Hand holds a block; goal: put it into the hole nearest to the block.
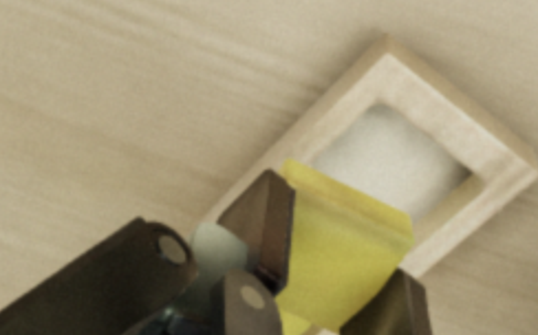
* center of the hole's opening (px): (384, 188)
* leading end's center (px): (316, 234)
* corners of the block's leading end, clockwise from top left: (287, 154), (411, 213), (343, 309), (225, 254)
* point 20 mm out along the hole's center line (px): (386, 233)
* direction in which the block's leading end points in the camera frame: [0.08, -0.38, 0.92]
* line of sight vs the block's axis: 36°
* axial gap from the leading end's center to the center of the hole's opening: 32.7 mm
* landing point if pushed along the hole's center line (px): (322, 161)

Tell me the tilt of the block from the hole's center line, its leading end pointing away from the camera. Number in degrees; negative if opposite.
0

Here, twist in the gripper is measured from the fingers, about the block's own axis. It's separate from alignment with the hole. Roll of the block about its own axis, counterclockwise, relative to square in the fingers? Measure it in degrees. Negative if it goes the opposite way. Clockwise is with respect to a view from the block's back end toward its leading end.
13

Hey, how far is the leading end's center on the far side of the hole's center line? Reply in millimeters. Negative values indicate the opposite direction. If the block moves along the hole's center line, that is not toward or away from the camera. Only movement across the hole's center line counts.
-7.8

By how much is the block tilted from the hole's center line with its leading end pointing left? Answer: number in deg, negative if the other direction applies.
3

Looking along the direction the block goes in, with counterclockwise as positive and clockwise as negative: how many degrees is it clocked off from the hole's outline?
12°

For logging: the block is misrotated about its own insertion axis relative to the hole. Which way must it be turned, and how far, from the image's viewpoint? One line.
clockwise 12 degrees

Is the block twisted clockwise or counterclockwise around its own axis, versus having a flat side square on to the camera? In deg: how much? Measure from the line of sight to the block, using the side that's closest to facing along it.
clockwise, 29°
